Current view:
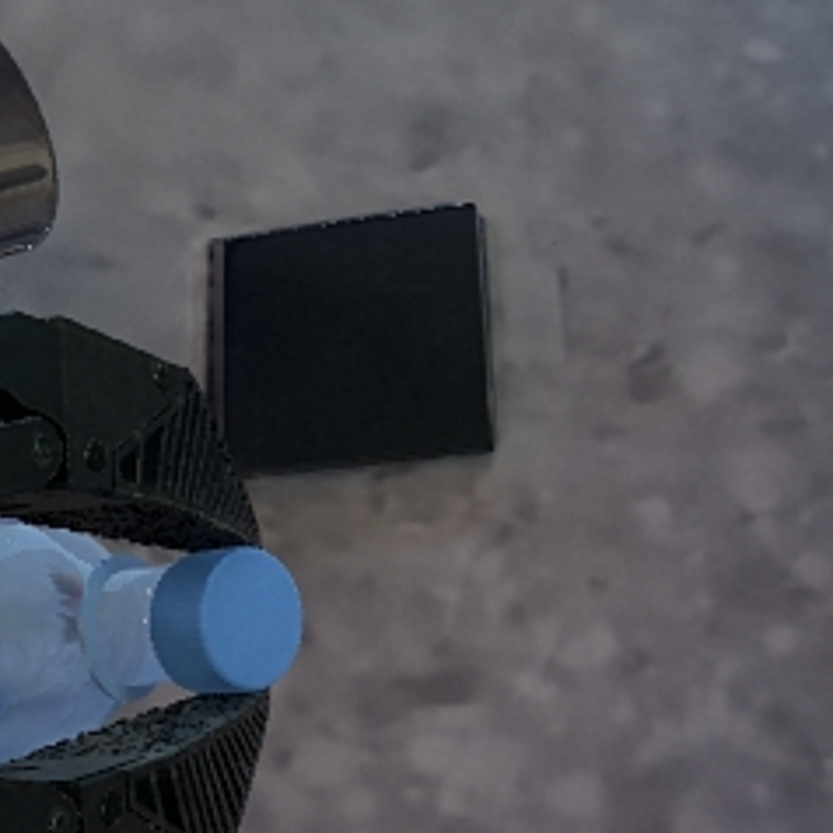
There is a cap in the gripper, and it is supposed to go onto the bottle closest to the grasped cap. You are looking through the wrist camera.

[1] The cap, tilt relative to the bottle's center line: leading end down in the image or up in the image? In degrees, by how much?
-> 0.4° up
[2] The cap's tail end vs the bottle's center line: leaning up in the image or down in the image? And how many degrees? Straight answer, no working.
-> 0.4° down
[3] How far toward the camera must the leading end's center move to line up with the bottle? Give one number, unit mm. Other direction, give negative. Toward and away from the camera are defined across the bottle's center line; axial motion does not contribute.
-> 0.4
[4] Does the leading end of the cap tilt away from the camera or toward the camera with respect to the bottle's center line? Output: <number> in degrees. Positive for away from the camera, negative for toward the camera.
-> 18.3
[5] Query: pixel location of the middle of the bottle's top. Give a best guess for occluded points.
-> (175, 622)
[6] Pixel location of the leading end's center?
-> (206, 622)
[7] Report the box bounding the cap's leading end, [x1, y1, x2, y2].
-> [148, 551, 257, 693]
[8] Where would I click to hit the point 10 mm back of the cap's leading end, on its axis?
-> (242, 619)
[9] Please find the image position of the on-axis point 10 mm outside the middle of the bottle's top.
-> (219, 618)
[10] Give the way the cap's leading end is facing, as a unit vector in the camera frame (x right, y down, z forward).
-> [-0.89, 0.10, 0.44]
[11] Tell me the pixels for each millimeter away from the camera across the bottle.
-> 2.5
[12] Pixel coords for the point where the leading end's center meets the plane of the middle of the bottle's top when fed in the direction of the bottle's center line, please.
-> (176, 625)
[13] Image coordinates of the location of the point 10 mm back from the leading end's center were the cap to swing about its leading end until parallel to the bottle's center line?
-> (251, 618)
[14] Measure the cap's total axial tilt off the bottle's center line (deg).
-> 18.3
